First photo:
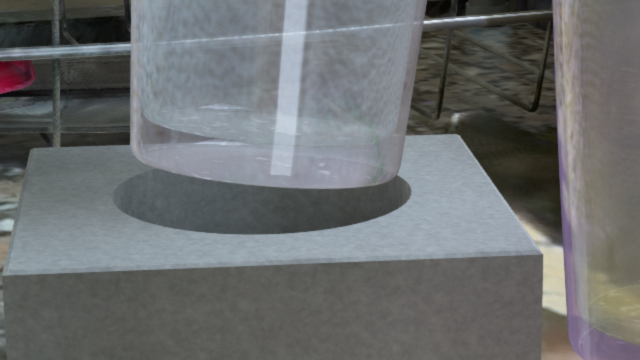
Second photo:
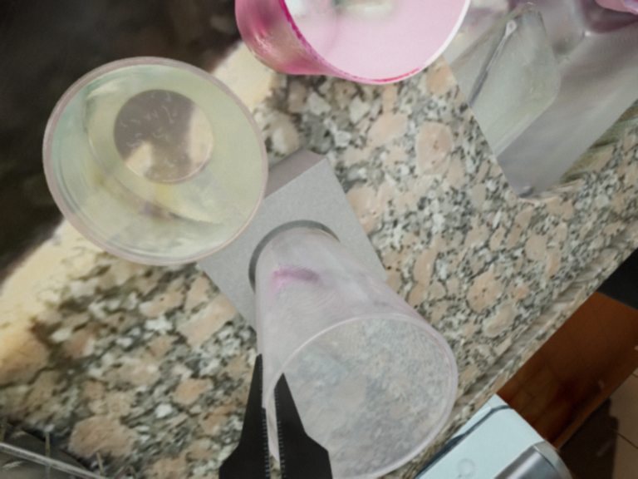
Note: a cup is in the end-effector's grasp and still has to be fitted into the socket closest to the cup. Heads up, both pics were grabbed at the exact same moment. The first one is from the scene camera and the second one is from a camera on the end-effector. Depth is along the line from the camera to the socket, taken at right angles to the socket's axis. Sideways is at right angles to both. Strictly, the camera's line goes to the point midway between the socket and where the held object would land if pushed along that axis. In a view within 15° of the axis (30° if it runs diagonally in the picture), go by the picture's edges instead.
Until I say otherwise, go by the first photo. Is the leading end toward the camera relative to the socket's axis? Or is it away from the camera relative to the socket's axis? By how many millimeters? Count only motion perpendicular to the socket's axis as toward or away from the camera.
Toward, 0.6 mm

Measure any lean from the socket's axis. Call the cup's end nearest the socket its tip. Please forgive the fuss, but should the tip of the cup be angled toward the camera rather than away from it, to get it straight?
No

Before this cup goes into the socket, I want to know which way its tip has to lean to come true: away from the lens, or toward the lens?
Away from the lens

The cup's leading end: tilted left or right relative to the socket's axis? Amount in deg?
Left, 6°

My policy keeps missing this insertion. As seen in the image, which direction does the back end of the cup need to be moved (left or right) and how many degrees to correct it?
Left, 6 degrees

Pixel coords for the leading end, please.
[264, 167]

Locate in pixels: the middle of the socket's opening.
[262, 191]

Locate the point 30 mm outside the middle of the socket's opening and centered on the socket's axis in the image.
[259, 47]

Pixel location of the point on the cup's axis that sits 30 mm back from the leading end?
[276, 20]

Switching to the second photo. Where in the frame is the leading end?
[301, 269]

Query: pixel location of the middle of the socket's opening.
[298, 267]

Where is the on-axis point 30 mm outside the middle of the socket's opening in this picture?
[315, 290]

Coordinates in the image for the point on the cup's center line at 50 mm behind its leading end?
[320, 310]

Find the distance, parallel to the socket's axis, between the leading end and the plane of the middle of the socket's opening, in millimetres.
5.3 mm

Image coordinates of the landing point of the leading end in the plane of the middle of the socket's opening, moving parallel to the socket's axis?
[298, 266]

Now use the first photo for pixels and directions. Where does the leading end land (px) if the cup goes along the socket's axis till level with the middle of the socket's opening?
[265, 192]

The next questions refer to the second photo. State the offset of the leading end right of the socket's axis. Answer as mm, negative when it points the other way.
+0.7
